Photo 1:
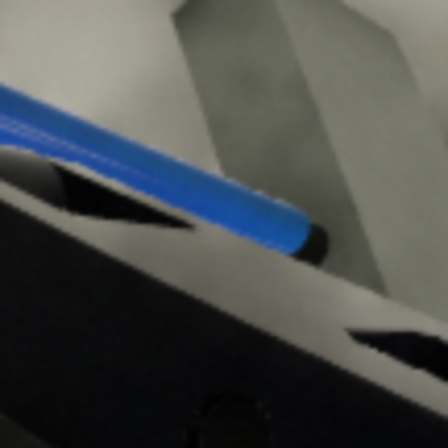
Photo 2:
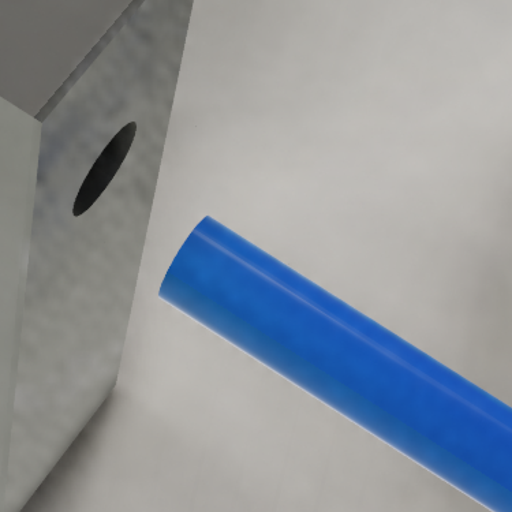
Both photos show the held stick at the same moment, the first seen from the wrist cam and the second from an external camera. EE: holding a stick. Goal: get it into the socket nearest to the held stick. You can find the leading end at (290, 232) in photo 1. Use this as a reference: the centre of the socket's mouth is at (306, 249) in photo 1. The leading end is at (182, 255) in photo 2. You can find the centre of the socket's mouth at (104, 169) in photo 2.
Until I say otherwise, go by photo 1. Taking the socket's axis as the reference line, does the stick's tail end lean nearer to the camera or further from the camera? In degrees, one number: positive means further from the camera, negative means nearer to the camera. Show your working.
If it were straight, the stick would be seen about 39° from end-on
It's seen about 38° from end-on
Its tail end leans 39 - 38 = 1° nearer to the camera, so its leading end points further from the camera
=> -1

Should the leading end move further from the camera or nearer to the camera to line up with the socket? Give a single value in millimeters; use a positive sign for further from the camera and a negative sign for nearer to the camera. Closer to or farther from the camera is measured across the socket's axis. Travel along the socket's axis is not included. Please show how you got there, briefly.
Photo 1: leading end at (290, 232), socket at (306, 249)
Photo 2: leading end at (182, 255), socket at (104, 169)
Let g be the gap along the axis, d the offset away from photo 1's camera, and s the offset downward in photo 1
s ≈ -1.8 mm
In photo 1 it looks 3.5 mm out along the axis: 0.62 g + 0.78 d + 0.01 s = 3.5
In photo 2 it looks 9.3 mm out along the axis: 0.97 g + 0.22 d - 0.05 s = 9.3
Solving: g = 10.3 mm, d = -3.7 mm
=> 3.7

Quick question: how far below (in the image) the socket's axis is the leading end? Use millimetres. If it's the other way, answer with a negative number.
-1.8
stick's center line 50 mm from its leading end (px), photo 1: (77, 144)
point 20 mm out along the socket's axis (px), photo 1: (234, 222)
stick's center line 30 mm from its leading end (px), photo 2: (484, 452)
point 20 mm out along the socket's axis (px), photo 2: (301, 294)
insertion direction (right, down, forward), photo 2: [-0.84, -0.54, 0.08]
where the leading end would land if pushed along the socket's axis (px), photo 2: (81, 190)
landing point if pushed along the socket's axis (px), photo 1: (325, 245)

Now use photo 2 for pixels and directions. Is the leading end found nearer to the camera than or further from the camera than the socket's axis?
nearer

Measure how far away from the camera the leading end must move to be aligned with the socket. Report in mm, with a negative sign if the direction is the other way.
3.0

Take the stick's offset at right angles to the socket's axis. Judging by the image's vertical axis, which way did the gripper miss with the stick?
Down

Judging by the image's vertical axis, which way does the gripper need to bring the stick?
Up
